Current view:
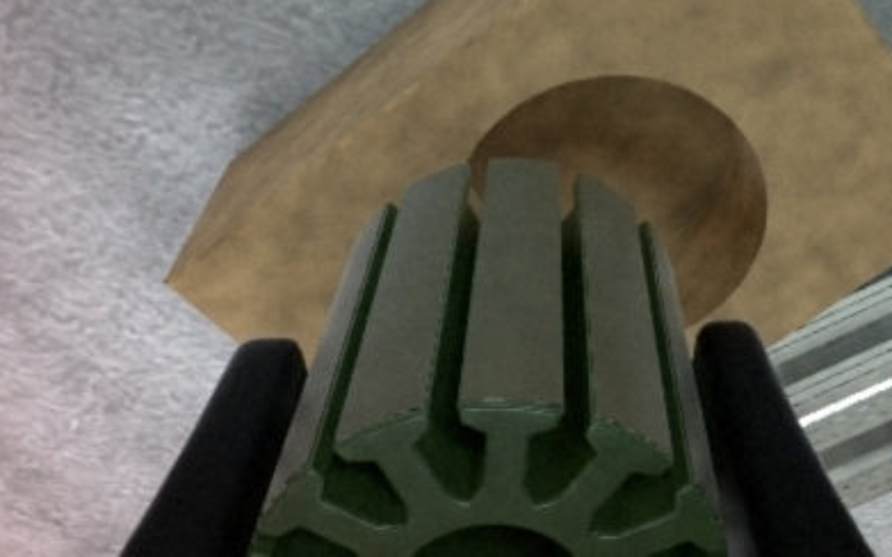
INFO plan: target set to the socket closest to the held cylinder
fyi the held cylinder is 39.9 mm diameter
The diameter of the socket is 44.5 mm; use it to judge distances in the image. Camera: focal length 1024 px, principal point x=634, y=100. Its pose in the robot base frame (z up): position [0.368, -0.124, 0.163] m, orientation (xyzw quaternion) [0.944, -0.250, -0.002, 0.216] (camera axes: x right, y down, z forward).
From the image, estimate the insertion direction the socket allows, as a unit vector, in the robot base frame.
[0.00, 0.00, -1.00]
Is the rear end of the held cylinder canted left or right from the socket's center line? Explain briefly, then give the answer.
Leading end at x=510, y=305
30 mm back along its center line: x=499, y=488
If it were straight, that would be at x=509, y=493
The difference has a component of 8.9 px left
At about 10.74 px/mm, that's 8.9 / 10.74 = 0.8 mm
Its rear end leans asin(0.8 / 30) = 2° that way, so its leading end points right
Answer: left
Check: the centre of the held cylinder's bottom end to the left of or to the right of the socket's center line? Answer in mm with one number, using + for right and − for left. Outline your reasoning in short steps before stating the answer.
Leading end at x=510, y=305, socket at x=612, y=221
Gap along the axis ≈ 20.6 mm
Pushed straight in, it lands at x=511, y=217
Its miss has a component of 99.9 px left
Scale that way ≈ 7.17 px/mm
Offset = 99.9 / 7.17 = 13.9 mm
Answer: -13.9
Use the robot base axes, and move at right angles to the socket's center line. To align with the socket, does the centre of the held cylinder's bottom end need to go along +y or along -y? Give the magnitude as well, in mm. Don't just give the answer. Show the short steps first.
Move right ≈ 13.9 mm, along [0.90, -0.44, 0.00]
Move to the far side ≈ 2.0 mm, along [-0.44, -0.90, 0.00]
y: 13.9 × -0.44 + 2.0 × -0.9 = -7.9 mm
Answer: -y, 7.9 mm
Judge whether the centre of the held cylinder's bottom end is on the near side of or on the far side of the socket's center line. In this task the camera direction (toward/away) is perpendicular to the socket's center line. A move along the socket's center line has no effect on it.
near side
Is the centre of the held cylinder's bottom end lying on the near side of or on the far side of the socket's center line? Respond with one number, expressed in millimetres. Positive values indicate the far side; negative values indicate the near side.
-2.0
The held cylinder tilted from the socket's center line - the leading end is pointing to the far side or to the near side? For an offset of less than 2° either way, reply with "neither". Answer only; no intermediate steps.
neither
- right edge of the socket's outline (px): x=767, y=207
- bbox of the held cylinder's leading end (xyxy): [341, 156, 674, 436]
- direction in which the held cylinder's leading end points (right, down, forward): [-0.07, -0.39, 0.92]
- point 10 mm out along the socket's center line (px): x=618, y=260
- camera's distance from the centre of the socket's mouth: 14.5 cm
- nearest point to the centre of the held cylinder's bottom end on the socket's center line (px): x=626, y=308
